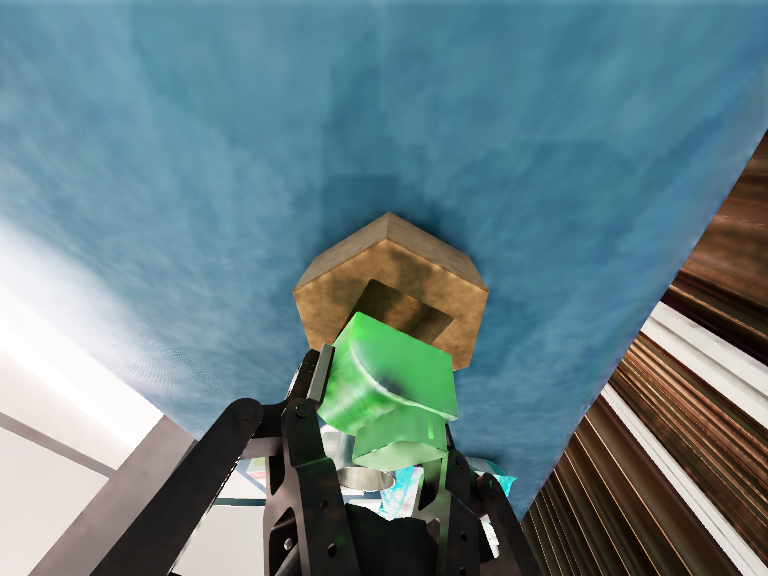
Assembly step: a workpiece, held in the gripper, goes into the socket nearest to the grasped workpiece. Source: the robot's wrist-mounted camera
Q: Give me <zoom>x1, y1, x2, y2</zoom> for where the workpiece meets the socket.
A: <zoom>180, 220, 440, 480</zoom>
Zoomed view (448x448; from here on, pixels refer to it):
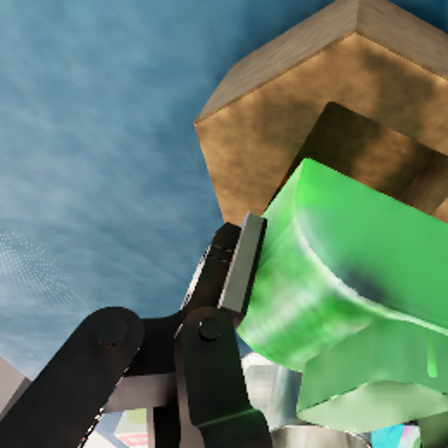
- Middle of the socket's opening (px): [360, 194]
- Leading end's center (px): [342, 240]
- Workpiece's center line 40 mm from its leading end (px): [325, 360]
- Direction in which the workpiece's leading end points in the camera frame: [0.11, -0.64, 0.76]
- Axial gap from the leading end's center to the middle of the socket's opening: 21.6 mm
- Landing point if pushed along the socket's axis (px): [345, 198]

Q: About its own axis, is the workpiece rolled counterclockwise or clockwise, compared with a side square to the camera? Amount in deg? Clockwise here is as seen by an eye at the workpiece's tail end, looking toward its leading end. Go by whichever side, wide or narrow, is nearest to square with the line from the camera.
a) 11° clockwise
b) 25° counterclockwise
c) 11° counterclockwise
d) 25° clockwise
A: d

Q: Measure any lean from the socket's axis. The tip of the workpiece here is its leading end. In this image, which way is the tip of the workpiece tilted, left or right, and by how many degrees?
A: Right, 3 degrees

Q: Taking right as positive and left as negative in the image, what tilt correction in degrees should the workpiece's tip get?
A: -3°

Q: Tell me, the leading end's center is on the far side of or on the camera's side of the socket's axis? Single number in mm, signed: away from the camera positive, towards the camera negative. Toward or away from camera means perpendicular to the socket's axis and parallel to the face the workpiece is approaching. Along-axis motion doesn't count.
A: 3.0

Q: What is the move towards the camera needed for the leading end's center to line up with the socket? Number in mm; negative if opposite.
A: 3.0

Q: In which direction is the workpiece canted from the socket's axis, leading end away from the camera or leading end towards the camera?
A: Towards

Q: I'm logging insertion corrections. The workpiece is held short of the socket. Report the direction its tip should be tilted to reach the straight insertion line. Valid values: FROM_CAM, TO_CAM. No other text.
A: FROM_CAM

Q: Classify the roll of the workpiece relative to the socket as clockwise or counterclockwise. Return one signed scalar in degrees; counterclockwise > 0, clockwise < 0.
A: -3

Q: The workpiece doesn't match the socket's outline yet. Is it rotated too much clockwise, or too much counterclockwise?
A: It's rotated too much clockwise.
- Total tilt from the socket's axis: 8°
